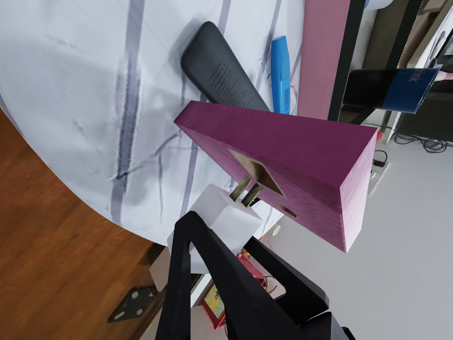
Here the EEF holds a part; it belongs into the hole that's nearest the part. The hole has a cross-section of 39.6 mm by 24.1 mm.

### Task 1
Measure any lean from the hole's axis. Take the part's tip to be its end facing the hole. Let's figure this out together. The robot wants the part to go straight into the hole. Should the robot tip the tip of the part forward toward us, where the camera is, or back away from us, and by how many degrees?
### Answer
Back away from us, 12 degrees.
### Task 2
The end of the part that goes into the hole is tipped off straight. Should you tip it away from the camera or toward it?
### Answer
away
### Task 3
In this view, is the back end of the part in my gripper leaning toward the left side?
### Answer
Yes
